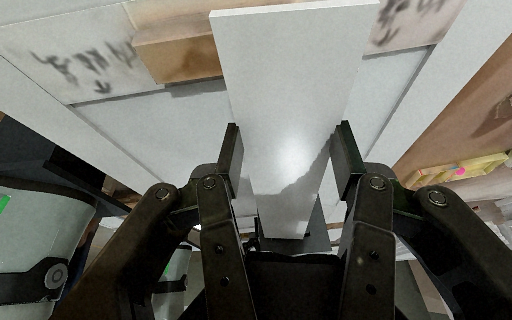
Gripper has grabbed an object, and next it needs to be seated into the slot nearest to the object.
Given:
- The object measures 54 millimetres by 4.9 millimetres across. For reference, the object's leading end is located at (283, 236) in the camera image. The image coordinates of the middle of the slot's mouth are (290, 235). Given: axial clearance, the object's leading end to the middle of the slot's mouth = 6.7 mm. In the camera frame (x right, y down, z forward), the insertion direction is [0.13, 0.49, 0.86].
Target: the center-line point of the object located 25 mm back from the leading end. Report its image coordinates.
(283, 231)
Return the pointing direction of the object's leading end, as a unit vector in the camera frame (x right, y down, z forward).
[0.10, 0.55, 0.83]
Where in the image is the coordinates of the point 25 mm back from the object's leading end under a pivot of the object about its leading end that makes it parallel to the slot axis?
(283, 233)
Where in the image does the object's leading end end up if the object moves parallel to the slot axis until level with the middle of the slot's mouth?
(283, 237)
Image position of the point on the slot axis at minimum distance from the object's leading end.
(290, 234)
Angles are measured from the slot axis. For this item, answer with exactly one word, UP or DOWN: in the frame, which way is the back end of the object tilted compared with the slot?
UP
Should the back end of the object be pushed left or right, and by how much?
Left, 2°
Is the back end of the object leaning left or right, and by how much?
Right, 2°
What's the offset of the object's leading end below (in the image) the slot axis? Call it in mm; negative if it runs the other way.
+2.7
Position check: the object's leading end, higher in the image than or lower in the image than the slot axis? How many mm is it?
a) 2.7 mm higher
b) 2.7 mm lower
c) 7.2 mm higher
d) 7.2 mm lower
b
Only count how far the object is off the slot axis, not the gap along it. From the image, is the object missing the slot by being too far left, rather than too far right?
Yes
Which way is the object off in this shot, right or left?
It's off to the left.
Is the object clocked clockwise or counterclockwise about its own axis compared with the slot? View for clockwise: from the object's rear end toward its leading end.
clockwise
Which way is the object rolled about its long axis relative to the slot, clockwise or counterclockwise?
clockwise
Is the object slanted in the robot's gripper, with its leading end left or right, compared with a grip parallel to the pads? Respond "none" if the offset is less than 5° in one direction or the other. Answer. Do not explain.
none
